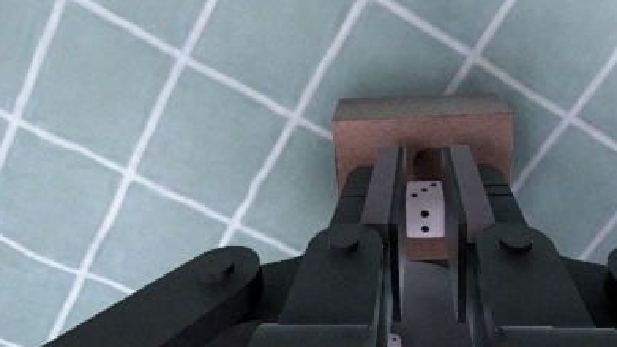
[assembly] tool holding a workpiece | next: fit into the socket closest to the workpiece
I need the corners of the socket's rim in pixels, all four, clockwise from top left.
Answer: [413, 149], [474, 146], [473, 200], [414, 202]
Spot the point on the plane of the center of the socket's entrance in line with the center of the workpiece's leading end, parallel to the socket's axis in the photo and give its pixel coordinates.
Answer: [422, 187]
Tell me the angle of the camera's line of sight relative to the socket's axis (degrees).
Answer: 28 degrees
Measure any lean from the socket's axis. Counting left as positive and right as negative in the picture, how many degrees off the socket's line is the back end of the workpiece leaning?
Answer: 5°
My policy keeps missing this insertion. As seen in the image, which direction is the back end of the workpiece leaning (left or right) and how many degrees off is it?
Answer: Left, 5 degrees
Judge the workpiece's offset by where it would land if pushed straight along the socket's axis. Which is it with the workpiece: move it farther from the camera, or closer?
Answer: Move it closer to the camera, 2.2 mm.
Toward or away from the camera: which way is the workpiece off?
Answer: Away from the camera
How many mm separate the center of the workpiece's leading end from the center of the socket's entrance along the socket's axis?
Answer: 5.8 mm
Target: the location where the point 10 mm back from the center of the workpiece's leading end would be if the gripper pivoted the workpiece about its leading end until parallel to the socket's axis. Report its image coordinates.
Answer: [428, 217]
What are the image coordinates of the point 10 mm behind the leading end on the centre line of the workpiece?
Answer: [425, 218]
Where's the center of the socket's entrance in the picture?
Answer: [444, 175]
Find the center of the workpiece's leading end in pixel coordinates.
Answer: [424, 197]
